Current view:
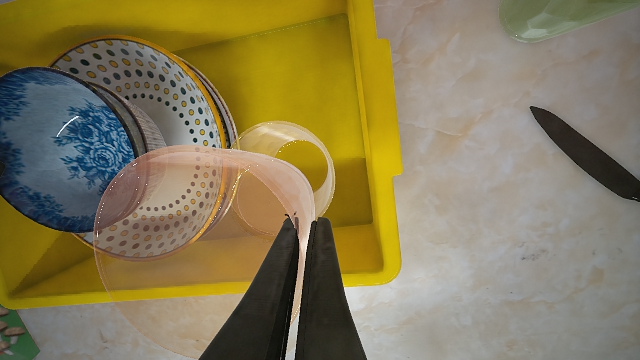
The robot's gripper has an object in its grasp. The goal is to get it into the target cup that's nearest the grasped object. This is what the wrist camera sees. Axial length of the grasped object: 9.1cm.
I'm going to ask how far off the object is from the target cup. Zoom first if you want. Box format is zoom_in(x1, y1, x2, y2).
zoom_in(150, 50, 400, 300)
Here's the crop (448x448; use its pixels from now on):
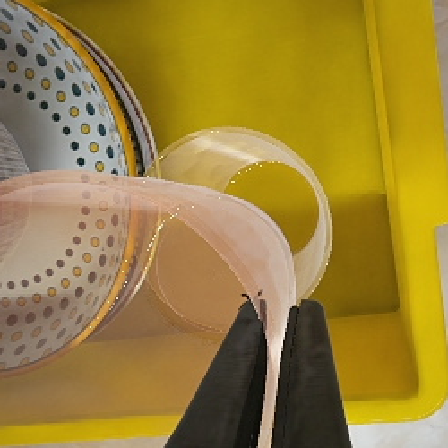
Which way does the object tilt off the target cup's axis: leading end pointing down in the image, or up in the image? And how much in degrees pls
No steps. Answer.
1° up
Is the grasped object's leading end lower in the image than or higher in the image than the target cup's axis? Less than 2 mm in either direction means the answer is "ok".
Lower
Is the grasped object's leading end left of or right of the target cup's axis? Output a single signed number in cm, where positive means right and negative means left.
-0.3
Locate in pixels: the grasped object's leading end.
[218, 270]
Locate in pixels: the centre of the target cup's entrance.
[228, 232]
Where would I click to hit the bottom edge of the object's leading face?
[221, 342]
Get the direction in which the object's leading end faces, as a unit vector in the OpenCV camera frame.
[0.12, -0.16, 0.98]
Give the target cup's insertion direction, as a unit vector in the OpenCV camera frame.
[0.12, -0.15, 0.98]
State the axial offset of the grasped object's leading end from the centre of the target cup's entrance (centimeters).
0.3
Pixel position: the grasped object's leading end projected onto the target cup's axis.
[226, 233]
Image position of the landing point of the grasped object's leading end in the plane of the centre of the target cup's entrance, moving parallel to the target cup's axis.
[221, 269]
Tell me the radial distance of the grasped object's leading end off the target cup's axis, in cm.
1.6
